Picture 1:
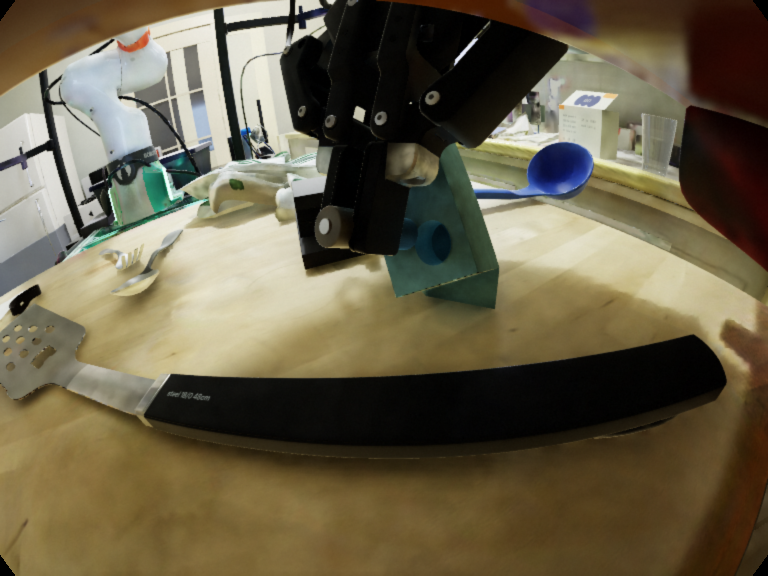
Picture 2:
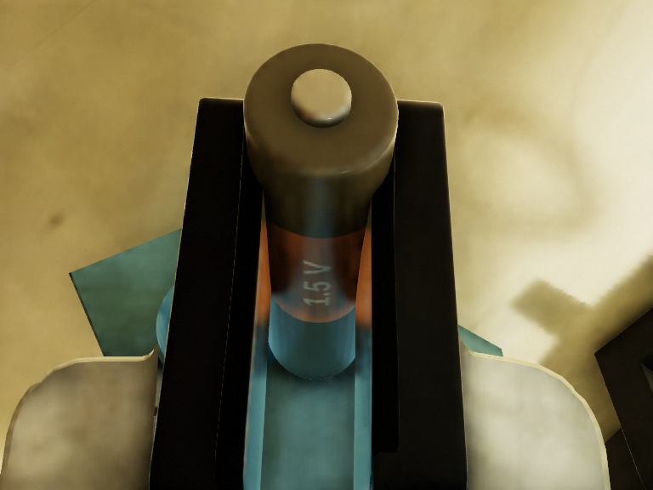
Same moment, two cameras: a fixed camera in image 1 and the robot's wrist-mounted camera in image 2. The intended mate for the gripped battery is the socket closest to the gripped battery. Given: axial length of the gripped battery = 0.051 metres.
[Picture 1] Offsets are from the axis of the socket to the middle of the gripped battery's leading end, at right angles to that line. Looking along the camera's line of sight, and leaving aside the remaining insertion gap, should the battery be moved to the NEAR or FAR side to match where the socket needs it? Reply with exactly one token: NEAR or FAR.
NEAR

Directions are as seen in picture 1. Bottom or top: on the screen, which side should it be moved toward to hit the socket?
bottom

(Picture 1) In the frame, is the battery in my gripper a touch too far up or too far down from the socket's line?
up

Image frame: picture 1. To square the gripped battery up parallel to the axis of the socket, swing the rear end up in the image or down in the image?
down

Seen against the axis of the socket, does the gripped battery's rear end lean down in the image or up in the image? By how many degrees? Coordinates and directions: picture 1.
up, 5.6 degrees

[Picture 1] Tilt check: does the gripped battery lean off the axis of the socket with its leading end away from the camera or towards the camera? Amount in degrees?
away, 0.7 degrees
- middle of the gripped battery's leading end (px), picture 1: x=406, y=234
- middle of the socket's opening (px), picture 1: x=432, y=242
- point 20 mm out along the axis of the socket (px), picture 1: x=406, y=243
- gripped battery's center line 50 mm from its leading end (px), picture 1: x=323, y=220
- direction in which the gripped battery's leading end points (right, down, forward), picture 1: [0.61, -0.04, 0.79]
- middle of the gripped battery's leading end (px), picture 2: x=314, y=333
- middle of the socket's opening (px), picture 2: x=221, y=323
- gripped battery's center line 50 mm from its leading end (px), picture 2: x=335, y=113
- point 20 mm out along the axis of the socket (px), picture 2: x=209, y=245
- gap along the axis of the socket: 0.001 m
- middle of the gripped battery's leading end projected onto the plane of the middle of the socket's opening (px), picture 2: x=313, y=335
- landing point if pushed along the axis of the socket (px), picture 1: x=407, y=234

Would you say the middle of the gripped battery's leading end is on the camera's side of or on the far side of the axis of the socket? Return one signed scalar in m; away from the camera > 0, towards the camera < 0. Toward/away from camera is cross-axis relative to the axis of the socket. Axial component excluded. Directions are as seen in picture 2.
-0.003

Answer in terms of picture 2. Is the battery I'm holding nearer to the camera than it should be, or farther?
It's nearer than it should be.
